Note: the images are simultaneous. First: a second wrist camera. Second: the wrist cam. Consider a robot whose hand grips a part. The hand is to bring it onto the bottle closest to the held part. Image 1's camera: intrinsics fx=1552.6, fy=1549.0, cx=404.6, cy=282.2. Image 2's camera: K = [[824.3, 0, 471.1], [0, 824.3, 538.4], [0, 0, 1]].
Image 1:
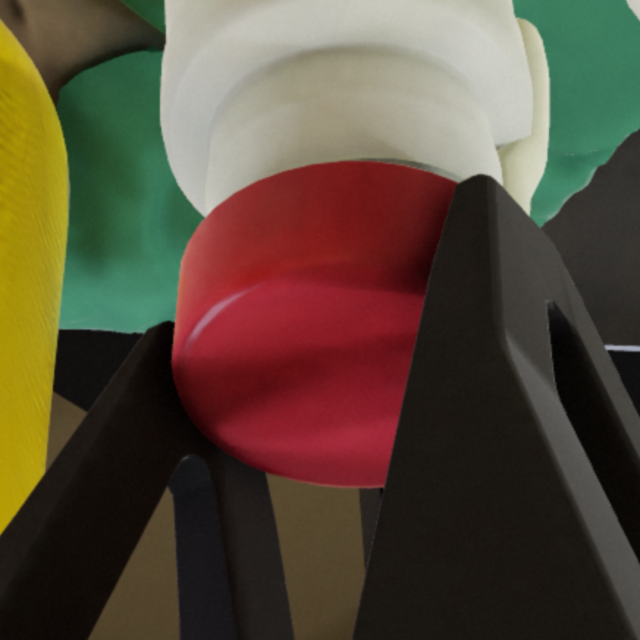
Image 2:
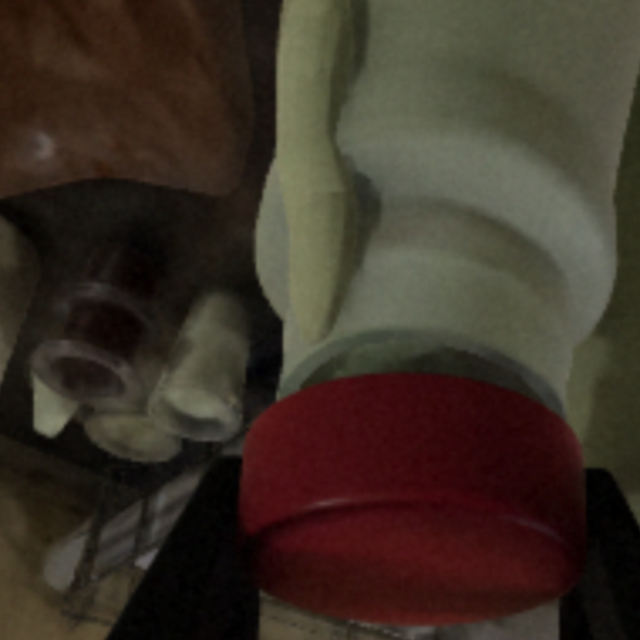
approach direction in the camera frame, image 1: [-0.08, -0.74, 0.66]

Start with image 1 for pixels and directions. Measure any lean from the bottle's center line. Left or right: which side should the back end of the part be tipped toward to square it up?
Right

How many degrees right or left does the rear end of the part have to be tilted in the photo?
4° right.
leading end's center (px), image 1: (358, 289)
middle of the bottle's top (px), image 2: (417, 424)
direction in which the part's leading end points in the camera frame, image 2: [0.00, -0.92, 0.39]
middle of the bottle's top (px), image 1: (366, 265)

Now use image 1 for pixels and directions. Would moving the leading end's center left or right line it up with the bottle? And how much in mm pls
1.1 mm right

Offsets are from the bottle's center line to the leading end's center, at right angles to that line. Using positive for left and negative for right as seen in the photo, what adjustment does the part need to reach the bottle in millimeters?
-1.1 mm

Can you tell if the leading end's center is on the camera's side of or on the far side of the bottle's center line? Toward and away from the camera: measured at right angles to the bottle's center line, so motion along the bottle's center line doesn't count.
camera's side

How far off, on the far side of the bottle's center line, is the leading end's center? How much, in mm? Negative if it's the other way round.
-1.4
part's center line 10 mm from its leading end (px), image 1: (356, 360)
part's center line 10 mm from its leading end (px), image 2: (413, 547)
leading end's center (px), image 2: (415, 467)
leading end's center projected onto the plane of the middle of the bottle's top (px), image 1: (355, 257)
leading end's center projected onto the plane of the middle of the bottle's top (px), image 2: (418, 433)

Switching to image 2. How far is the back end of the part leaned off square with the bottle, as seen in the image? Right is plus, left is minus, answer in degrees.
3°

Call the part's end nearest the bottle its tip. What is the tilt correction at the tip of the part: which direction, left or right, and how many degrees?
Right, 3°
